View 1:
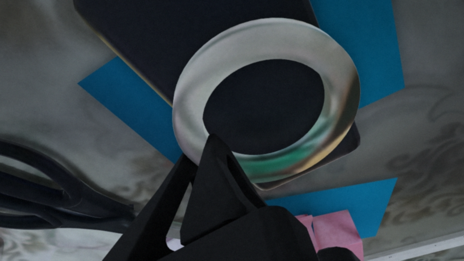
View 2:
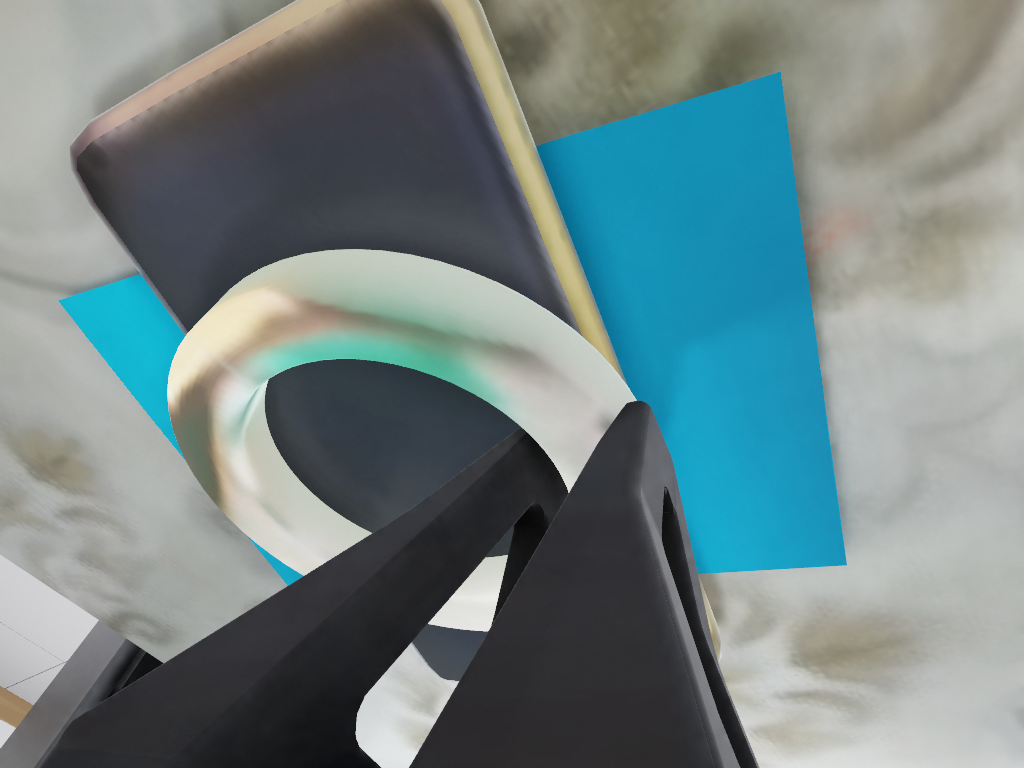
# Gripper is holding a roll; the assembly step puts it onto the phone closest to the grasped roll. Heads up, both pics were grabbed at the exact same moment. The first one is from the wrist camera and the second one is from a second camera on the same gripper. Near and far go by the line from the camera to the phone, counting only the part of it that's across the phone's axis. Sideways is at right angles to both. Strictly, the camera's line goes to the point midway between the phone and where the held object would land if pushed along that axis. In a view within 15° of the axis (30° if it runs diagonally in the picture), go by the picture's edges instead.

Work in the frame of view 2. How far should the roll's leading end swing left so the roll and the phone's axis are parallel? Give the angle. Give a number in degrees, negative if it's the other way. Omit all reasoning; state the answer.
0.6

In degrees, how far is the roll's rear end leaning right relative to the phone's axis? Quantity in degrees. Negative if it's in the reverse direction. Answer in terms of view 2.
-0.6

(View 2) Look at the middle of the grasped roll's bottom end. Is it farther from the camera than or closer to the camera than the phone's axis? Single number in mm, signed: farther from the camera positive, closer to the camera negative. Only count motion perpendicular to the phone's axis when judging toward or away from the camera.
-5

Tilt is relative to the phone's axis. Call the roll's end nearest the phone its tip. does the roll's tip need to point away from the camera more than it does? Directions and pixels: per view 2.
yes

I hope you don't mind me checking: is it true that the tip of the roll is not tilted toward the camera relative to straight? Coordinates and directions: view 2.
No

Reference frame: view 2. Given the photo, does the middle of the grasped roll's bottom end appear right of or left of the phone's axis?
Left

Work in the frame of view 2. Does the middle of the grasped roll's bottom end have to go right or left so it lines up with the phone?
Right
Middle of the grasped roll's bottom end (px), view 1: (263, 109)
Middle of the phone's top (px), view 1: (256, 93)
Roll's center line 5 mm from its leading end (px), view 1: (265, 115)
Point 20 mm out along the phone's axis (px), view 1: (263, 118)
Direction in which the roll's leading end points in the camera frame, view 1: [-0.12, -0.62, 0.78]
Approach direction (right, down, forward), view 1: [-0.10, -0.68, 0.73]
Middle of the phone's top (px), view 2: (439, 461)
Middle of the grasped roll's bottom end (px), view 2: (418, 458)
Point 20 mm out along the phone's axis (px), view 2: (409, 535)
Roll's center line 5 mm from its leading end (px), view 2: (410, 477)
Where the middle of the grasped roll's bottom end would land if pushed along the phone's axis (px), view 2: (427, 437)
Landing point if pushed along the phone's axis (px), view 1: (261, 102)
